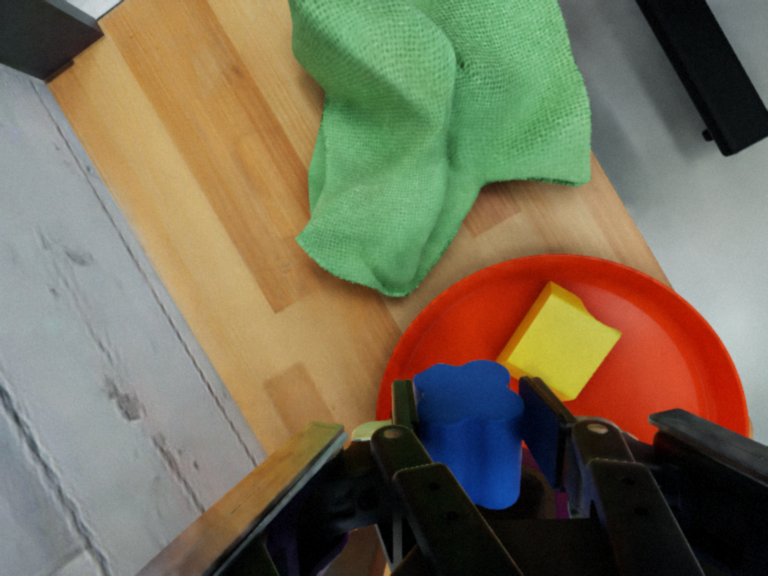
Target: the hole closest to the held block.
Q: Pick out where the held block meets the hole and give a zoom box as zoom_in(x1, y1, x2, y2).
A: zoom_in(370, 306, 640, 576)
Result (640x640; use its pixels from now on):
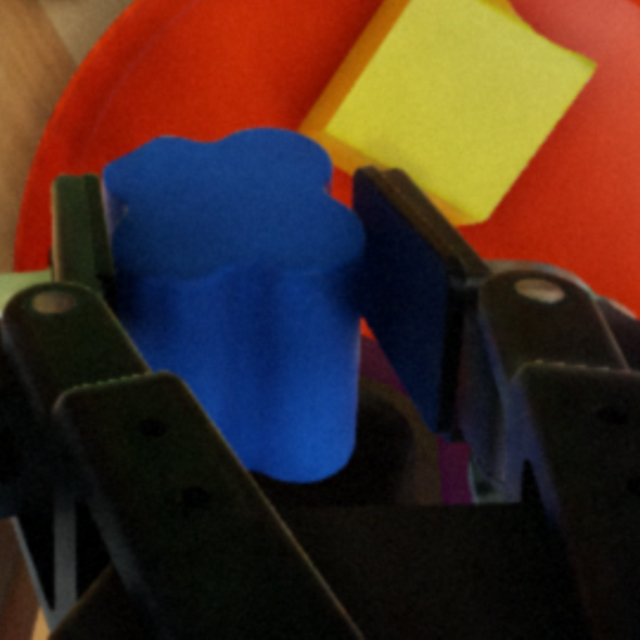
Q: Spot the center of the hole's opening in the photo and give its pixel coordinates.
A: (300, 436)
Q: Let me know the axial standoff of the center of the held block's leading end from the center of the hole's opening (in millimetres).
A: 5.8
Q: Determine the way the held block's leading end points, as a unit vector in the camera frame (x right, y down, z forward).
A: [0.08, 0.91, 0.41]
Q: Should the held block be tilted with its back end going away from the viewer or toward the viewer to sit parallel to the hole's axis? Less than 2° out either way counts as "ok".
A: away
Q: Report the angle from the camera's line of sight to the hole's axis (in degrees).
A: 54
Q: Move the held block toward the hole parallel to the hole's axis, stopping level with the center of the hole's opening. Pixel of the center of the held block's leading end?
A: (221, 425)
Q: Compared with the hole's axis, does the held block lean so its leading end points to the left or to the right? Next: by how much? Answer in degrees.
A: 9° right
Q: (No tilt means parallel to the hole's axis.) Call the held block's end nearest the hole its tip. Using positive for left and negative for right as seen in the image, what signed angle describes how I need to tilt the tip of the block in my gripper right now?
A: 9°
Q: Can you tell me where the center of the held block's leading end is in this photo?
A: (228, 396)
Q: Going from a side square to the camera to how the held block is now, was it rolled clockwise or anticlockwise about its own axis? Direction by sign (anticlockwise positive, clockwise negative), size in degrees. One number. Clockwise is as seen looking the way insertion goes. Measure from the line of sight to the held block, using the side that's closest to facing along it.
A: +10
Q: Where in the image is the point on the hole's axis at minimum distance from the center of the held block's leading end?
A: (307, 407)
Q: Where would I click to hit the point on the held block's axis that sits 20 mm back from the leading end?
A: (227, 300)
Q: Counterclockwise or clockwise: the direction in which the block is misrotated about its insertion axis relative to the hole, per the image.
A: counterclockwise
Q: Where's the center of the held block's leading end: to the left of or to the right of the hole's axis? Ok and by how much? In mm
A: 12.4 mm left
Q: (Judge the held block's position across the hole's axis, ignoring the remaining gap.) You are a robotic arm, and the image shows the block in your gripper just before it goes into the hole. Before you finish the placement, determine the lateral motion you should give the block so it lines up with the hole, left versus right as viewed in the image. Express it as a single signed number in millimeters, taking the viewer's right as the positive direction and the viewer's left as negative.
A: +12.4 mm
